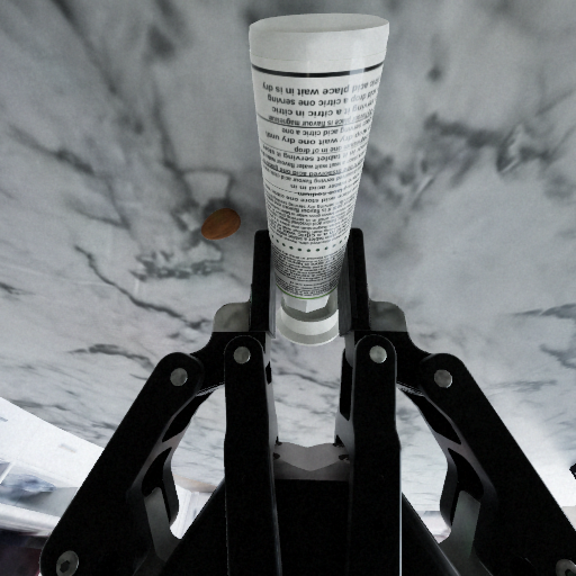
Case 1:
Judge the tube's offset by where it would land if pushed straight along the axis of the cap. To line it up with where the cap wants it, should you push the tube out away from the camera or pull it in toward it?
Push out

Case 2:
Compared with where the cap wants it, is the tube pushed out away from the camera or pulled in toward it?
Pulled in

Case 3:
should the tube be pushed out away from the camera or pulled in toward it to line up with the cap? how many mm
pushed out away from the camera, 2.0 mm

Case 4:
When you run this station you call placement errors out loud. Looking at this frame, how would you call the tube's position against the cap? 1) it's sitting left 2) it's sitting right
1

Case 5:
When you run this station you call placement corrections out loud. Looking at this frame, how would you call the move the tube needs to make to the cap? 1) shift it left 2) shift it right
2

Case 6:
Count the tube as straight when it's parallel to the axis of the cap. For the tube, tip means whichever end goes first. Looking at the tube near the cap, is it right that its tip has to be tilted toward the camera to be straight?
Yes

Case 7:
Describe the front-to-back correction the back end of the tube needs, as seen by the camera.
Leaning away from the camera
